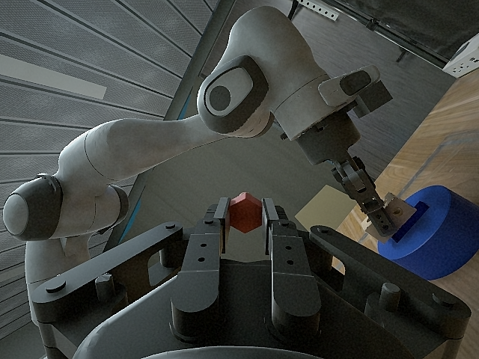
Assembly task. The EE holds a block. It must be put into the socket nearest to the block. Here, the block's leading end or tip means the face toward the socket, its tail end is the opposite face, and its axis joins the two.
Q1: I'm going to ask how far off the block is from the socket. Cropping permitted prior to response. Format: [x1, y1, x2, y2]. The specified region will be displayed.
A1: [370, 180, 470, 280]
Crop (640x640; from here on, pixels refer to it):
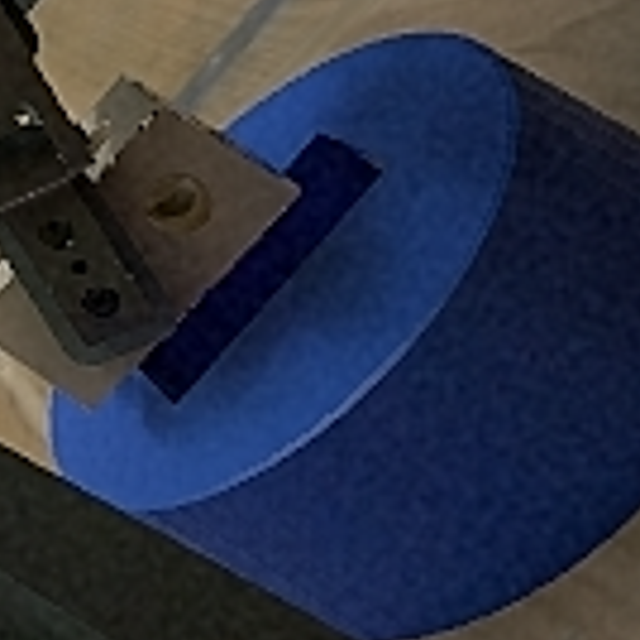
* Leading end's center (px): (173, 280)
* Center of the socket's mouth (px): (248, 265)
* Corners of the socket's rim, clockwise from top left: (317, 132), (392, 161), (175, 405), (124, 354)
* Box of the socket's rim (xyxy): [124, 132, 392, 405]
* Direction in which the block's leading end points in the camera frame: [0.81, 0.56, -0.20]
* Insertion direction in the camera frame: [0.81, 0.56, -0.20]
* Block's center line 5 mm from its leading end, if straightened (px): (151, 266)
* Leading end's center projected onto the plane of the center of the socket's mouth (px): (225, 313)
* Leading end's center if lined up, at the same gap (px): (196, 233)
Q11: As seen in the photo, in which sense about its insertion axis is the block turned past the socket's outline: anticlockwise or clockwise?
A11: clockwise
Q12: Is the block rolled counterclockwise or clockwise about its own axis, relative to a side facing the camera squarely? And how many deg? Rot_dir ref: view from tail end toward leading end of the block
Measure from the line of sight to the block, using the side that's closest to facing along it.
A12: Clockwise, 7.5°
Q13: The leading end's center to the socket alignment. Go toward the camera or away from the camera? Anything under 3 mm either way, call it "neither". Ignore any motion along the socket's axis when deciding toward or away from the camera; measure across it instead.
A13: Away
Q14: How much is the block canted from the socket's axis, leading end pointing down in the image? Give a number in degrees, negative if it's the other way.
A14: 0.1
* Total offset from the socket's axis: 12.5 mm
